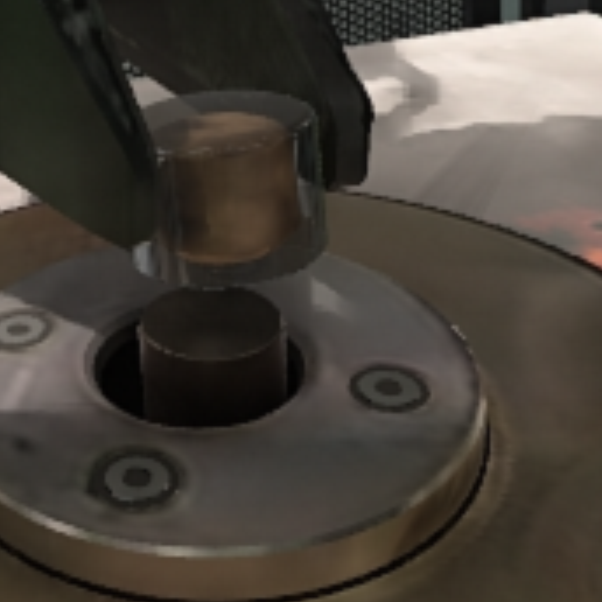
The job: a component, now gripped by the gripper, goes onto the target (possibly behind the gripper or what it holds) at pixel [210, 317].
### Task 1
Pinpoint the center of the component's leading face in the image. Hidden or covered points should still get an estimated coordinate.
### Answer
(226, 246)

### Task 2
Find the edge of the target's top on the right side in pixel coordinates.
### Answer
(284, 316)

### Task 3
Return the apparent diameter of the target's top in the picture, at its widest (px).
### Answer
146

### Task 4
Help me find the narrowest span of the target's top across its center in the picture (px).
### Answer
76

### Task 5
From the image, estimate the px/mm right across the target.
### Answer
7.9

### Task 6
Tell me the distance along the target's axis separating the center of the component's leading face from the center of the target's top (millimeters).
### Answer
10.4

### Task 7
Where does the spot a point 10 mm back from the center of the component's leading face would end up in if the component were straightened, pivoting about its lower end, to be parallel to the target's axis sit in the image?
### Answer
(222, 171)

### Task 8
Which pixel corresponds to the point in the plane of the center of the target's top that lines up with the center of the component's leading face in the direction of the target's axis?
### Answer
(230, 321)

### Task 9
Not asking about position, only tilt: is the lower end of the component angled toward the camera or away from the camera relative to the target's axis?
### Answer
toward

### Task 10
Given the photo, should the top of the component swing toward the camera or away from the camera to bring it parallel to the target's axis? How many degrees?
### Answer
4° toward

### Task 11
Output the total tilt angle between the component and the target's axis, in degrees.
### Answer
5
